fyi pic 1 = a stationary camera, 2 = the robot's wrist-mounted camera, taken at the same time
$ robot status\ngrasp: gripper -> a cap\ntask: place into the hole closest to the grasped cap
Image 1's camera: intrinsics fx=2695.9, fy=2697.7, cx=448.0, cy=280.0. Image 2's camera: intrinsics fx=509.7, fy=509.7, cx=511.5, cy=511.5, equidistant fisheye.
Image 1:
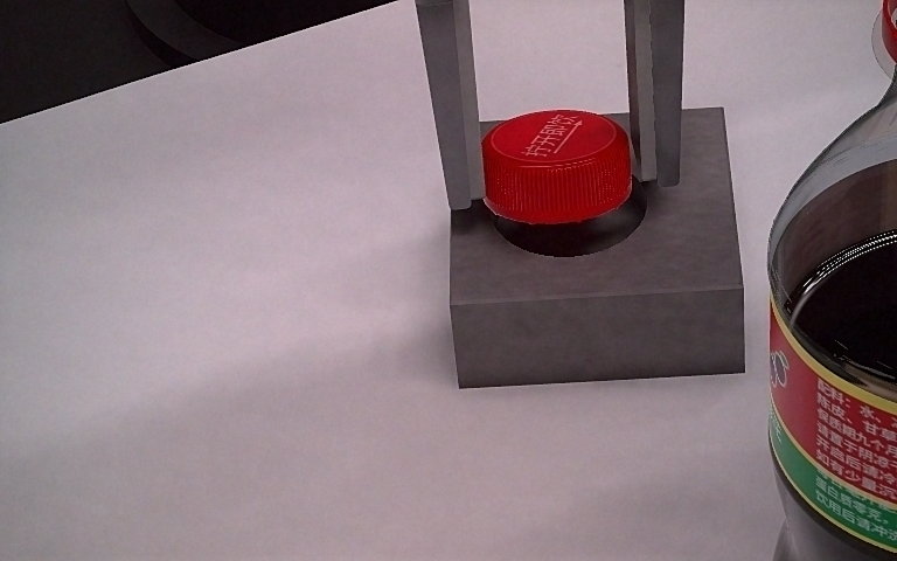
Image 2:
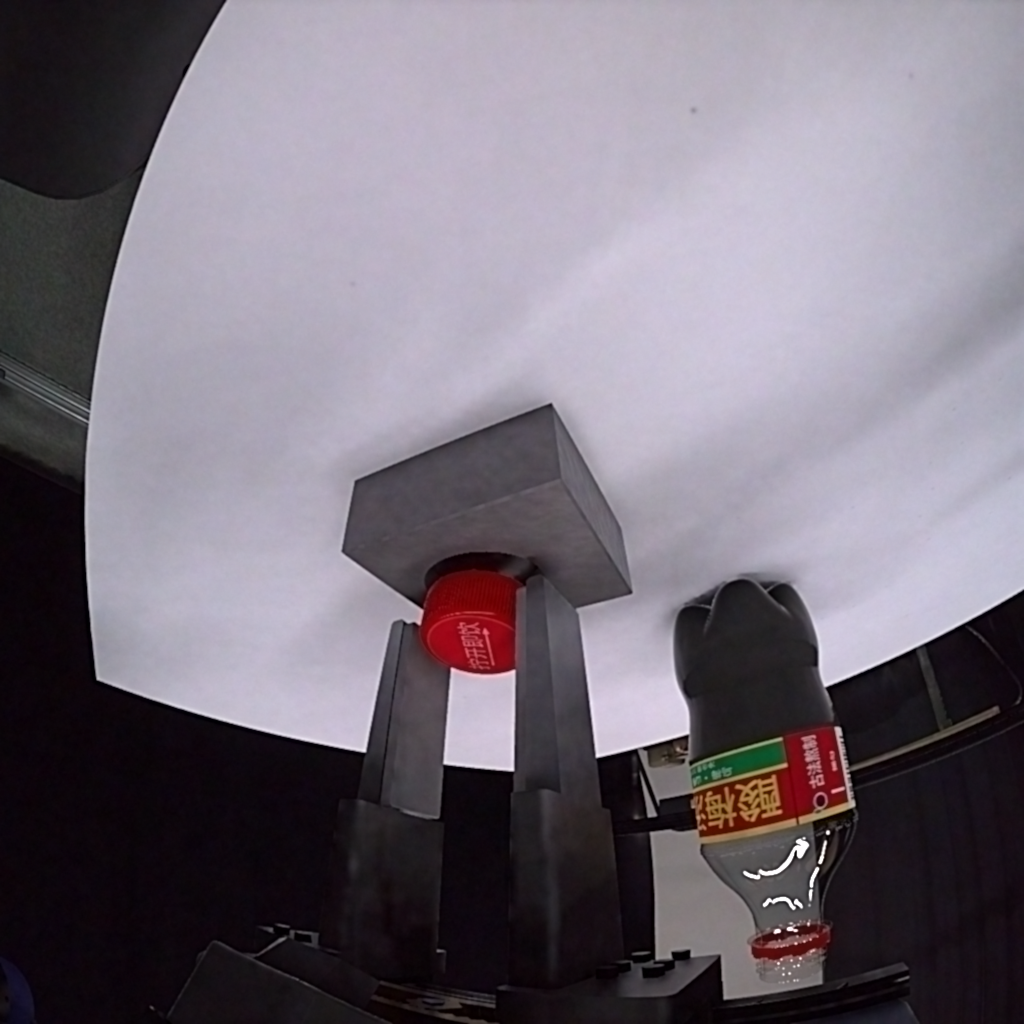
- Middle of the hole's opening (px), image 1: (568, 205)
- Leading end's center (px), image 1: (557, 193)
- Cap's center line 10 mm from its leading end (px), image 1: (554, 147)
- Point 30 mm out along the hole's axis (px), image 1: (560, 87)
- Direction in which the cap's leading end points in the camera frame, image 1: [0.08, 0.89, 0.45]
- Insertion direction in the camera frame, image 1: [0.08, 0.74, 0.66]
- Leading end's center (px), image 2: (482, 607)
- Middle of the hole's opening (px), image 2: (484, 583)
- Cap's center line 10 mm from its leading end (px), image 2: (478, 638)
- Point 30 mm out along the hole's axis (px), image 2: (485, 694)
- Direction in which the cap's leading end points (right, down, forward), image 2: [0.08, -0.64, 0.76]
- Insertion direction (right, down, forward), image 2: [-0.03, -0.80, 0.60]
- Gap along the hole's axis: 5.4 mm
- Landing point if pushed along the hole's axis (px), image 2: (482, 589)
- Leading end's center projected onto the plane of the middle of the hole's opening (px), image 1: (558, 214)
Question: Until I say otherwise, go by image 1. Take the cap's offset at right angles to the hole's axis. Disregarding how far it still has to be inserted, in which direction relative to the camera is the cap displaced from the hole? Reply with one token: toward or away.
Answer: toward
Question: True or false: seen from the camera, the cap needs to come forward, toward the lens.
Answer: False
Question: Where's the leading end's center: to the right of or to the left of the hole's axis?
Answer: Left
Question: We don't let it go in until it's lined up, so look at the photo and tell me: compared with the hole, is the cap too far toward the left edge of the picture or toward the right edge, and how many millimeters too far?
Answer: Toward the left edge, 2.0 mm
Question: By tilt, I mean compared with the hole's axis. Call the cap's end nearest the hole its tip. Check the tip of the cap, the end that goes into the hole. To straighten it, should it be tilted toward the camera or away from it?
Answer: Away from it
